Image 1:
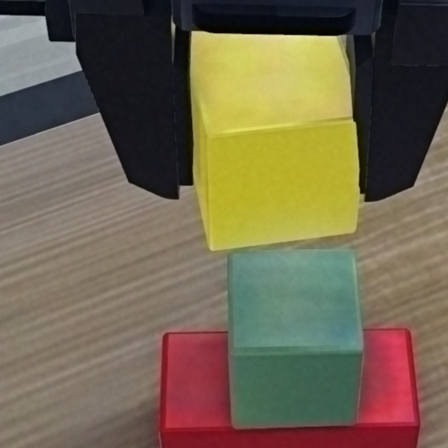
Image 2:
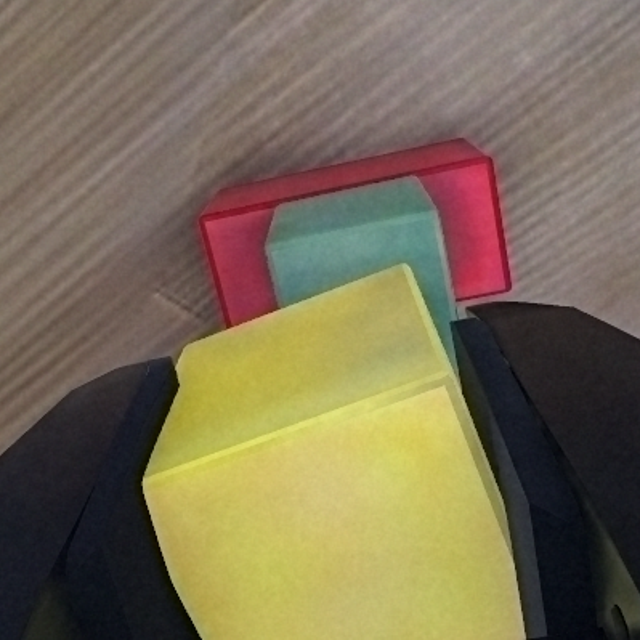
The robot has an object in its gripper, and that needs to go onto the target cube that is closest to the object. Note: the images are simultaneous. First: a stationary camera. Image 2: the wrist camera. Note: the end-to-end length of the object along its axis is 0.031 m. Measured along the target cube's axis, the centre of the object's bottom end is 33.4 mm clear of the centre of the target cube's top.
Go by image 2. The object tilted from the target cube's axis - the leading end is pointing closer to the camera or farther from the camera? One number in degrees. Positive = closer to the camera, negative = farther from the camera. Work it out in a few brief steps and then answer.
If it were straight, the object would be seen about 28° from end-on
It's seen about 27° from end-on
Its rear end leans 28 - 27 = 1° closer to the camera, so its leading end points farther from the camera
=> -1

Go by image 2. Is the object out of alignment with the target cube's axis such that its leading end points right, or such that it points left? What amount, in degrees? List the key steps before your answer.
Leading end at [336, 405]
30 mm back along its center line: [346, 570]
If it were straight, that would be at [340, 571]
The difference has a component of 6.2 px right
At about 11.79 px/mm, that's 6.2 / 11.79 = 0.5 mm
Its rear end leans asin(0.5 / 30) = 1° that way, so its leading end points left
=> Left, 1°

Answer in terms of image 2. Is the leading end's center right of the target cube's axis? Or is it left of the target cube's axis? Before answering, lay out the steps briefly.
Leading end at [336, 405], target cube at [367, 309]
Gap along the axis ≈ 33.4 mm
Pushed straight on, it lands at [334, 309]
Its miss has a component of 32.7 px left
Scale that way ≈ 6.05 px/mm
Offset = 32.7 / 6.05 = 5.4 mm
=> Left

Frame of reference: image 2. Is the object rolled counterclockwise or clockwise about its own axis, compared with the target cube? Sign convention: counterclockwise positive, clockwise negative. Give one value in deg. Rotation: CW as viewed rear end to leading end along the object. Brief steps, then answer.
Across its leading end, its midline runs from [230, 443] to [447, 365]
Matched to the target cube, that would run from [224, 427] to [452, 381]
So it's rolled about 9° counterclockwise
=> 9

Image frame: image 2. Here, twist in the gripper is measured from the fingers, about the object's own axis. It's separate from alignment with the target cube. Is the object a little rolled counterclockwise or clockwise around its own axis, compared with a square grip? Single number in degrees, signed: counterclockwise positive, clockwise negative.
10
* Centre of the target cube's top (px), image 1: [294, 297]
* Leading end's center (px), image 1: [269, 189]
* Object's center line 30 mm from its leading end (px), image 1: [272, 74]
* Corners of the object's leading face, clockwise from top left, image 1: [186, 146], [325, 130], [356, 234], [209, 253]
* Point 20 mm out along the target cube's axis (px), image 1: [295, 237]
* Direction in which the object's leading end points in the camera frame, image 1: [-0.09, 0.61, 0.79]
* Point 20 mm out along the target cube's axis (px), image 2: [374, 359]
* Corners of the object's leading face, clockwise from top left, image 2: [182, 344], [406, 259], [485, 463], [274, 535]
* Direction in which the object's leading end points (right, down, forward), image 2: [0.01, -0.28, 0.96]
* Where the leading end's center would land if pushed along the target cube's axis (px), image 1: [269, 294]
